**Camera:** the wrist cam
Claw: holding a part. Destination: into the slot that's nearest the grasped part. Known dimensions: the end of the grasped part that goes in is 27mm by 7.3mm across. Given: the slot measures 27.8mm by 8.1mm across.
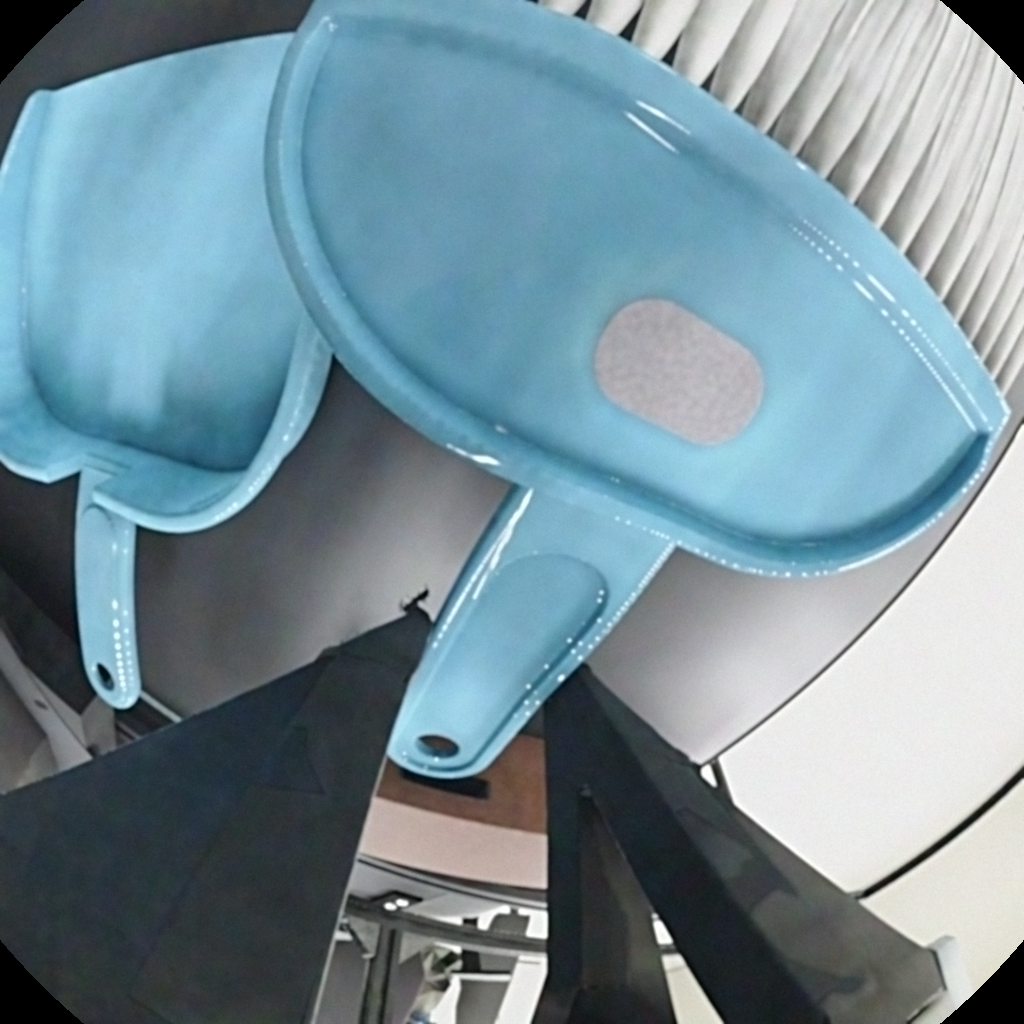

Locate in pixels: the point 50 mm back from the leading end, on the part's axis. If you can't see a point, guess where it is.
x=502, y=653
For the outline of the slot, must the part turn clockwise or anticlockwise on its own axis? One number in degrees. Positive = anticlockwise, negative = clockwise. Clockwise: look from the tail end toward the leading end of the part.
0
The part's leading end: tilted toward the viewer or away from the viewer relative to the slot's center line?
away
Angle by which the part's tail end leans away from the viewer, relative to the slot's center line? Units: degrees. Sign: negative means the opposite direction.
-4
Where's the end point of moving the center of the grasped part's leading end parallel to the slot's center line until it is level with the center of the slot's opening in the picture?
x=400, y=801
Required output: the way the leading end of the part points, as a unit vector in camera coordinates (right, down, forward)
[-0.44, 0.77, 0.46]
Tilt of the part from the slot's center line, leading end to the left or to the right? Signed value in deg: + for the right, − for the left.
-6
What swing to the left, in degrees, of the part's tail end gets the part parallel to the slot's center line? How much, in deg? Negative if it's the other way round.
+6
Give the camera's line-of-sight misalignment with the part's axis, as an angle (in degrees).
30°
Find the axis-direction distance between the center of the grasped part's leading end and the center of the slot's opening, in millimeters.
24 mm
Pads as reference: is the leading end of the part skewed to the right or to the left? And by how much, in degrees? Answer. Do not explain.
left, 1°
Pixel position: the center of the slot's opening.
x=445, y=780
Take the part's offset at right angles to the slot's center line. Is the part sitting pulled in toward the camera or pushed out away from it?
Pulled in toward the camera, 15 mm.
